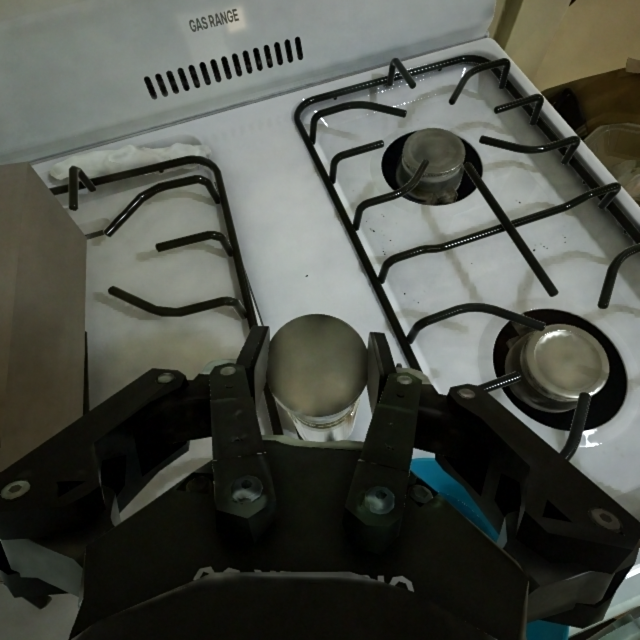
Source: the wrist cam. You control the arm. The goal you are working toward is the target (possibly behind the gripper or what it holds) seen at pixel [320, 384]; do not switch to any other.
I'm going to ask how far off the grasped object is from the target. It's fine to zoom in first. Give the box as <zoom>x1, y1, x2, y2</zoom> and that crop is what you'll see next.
<zoom>190, 350, 370, 530</zoom>
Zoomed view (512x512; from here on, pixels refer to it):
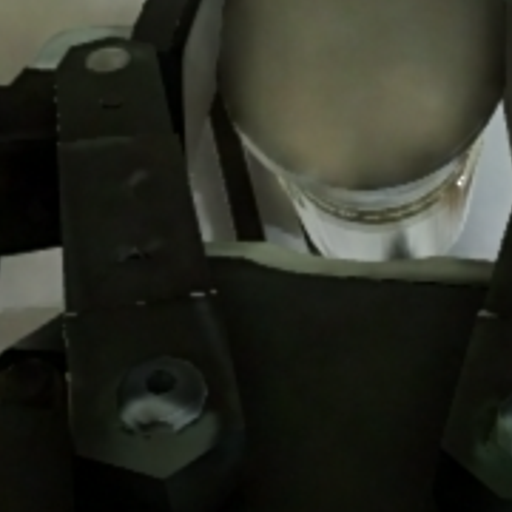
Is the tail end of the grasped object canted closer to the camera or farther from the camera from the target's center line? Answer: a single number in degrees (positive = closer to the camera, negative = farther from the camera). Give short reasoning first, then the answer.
Leading end at (359,57)
10 mm back along its center line: (361,42)
If it were straight, that would be at (356,38)
The difference has a component of 4.6 px closer to the camera
At about 6.32 px/mm, that's 4.6 / 6.32 = 0.7 mm
Its tail end leans asin(0.7 / 10) = 4° that way, so its leading end points farther from the camera
Answer: 4
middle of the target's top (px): (370,97)
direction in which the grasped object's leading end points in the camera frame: [-0.04, 0.35, 0.93]
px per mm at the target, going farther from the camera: 5.3
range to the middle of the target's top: 21.4 cm
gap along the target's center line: 29.3 mm
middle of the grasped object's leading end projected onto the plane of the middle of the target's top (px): (367,105)
